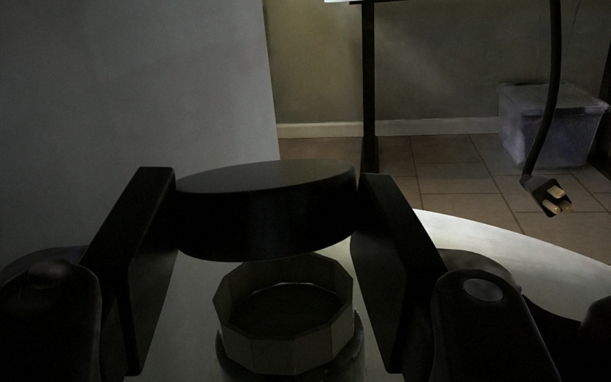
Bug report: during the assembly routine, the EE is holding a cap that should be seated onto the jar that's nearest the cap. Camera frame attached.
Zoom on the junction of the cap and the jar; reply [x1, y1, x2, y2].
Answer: [120, 100, 400, 380]
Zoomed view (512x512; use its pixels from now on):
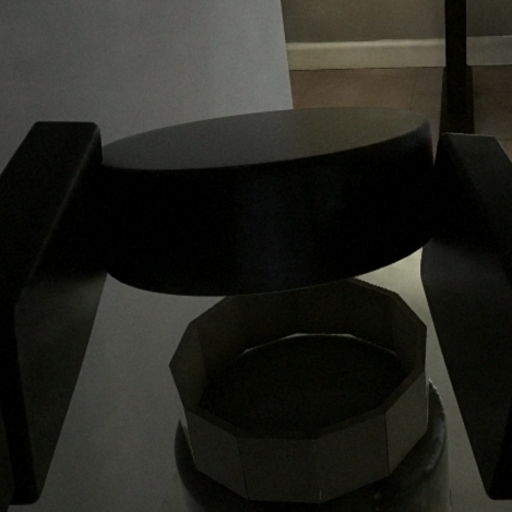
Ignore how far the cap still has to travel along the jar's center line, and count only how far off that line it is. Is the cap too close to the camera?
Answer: Yes.
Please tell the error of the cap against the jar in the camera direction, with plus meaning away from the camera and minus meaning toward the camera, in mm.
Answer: -3 mm
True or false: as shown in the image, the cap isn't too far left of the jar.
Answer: False
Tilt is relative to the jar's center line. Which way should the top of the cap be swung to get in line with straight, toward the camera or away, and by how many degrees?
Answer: Toward the camera, 14°
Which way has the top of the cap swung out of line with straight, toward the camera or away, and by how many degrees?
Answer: Away from the camera, 14°
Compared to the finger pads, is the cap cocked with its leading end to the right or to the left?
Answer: Right
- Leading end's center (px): (272, 238)
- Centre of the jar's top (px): (299, 345)
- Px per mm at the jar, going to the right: 6.7
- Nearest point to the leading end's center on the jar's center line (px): (283, 224)
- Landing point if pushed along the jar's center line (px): (288, 361)
